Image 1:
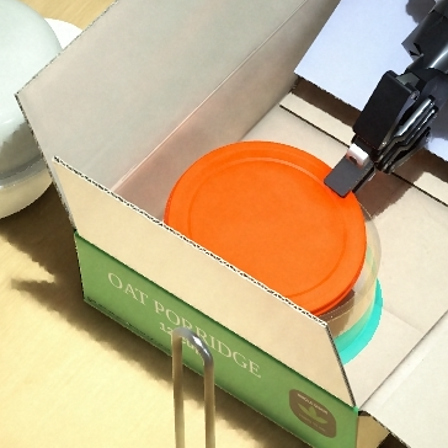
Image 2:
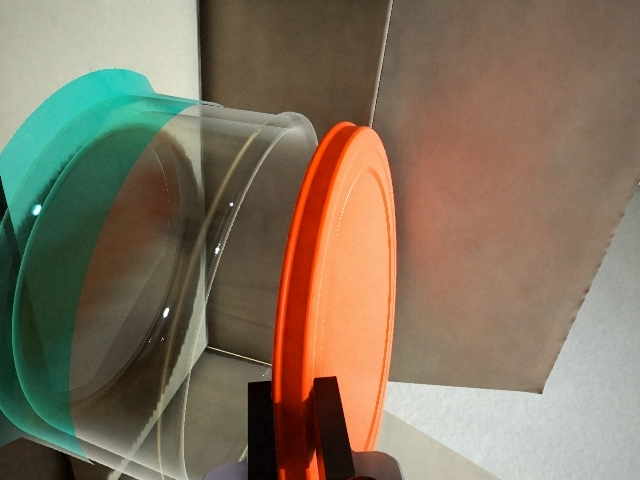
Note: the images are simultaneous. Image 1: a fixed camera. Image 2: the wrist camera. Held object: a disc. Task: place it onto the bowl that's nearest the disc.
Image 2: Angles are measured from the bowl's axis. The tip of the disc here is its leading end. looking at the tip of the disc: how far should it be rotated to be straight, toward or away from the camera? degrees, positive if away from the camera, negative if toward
-9°
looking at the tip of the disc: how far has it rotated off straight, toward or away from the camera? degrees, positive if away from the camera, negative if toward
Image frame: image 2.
+9°
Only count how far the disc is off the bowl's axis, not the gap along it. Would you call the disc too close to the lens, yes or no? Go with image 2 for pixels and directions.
No
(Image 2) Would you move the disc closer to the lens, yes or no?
Yes
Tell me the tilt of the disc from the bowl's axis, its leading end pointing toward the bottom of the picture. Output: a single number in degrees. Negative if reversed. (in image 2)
9
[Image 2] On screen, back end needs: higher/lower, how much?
Lower, 9°
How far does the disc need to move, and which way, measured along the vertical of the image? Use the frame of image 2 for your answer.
2.5 mm toward the bottom
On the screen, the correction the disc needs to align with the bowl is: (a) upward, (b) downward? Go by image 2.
(b) downward
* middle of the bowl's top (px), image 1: (286, 248)
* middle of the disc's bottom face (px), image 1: (265, 232)
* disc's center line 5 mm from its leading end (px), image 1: (266, 229)
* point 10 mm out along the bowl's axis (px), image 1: (286, 240)
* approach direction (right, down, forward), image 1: [0.02, 0.61, 0.80]
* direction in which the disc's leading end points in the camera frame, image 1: [-0.16, 0.49, 0.86]
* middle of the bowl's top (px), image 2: (267, 305)
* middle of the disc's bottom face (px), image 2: (342, 319)
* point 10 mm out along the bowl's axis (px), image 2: (291, 312)
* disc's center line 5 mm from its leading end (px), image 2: (354, 320)
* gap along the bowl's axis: 28.4 mm
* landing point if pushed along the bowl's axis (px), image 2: (277, 302)
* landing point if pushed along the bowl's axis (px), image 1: (265, 254)
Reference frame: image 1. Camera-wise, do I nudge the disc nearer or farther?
farther
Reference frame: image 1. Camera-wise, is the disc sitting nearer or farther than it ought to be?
nearer
